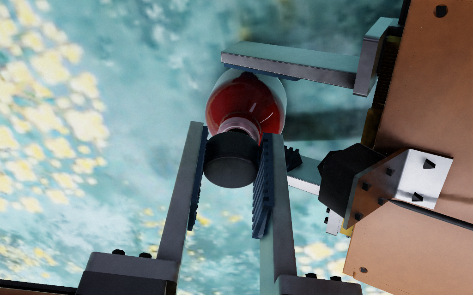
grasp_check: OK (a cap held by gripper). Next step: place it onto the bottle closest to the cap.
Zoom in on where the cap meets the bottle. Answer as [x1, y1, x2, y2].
[190, 80, 290, 180]
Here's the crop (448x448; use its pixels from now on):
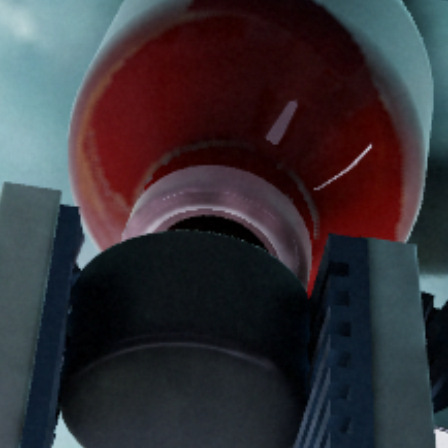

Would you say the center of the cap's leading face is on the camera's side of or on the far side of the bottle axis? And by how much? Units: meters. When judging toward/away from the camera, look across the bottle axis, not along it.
0.0024 m to the camera's side

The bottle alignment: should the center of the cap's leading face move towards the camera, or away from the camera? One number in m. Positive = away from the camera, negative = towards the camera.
0.0024

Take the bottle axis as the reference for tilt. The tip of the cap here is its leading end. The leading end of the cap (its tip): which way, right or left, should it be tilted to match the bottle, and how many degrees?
Right, 9.7°

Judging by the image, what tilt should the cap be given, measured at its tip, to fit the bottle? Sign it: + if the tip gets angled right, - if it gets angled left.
9.7°

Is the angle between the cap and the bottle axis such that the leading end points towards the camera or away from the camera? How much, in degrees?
13.9° towards

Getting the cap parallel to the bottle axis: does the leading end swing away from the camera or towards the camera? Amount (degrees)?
13.9° away
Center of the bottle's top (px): (212, 274)
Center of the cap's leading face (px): (189, 313)
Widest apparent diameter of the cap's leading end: 244 px
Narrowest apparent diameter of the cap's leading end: 159 px
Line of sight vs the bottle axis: 33.0°
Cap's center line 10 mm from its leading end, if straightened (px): (173, 366)
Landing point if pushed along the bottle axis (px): (208, 254)
